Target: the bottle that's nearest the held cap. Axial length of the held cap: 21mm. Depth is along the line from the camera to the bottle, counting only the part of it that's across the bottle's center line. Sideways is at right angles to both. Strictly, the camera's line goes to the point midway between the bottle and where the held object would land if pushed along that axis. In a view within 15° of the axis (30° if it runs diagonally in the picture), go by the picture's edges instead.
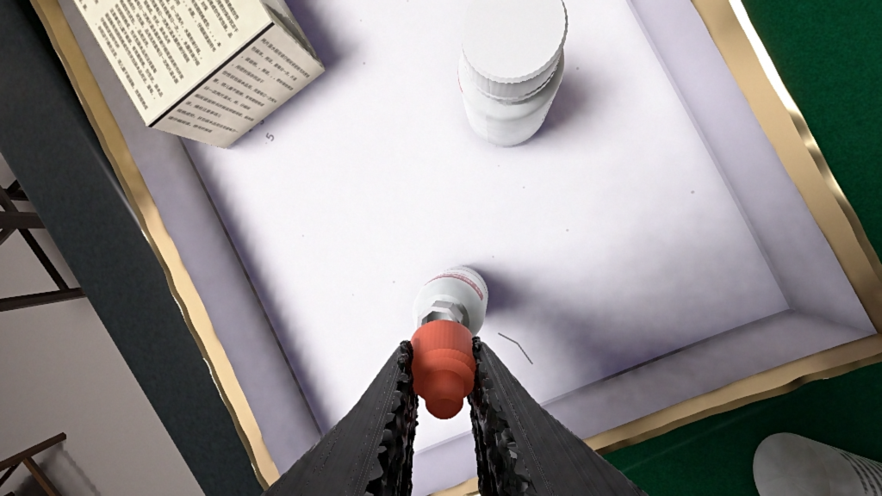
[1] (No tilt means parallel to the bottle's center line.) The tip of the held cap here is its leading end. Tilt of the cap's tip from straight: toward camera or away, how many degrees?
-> Toward, 14°
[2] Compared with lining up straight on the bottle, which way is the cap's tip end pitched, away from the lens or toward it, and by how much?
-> Toward the lens, 14°
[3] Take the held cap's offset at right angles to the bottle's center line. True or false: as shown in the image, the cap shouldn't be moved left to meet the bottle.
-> False
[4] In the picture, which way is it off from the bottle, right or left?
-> right
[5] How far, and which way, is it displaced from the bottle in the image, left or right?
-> 3.6 mm right
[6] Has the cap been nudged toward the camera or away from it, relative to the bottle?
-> Away from it
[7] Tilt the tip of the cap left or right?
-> Right
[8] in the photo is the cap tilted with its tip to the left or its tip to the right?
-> left
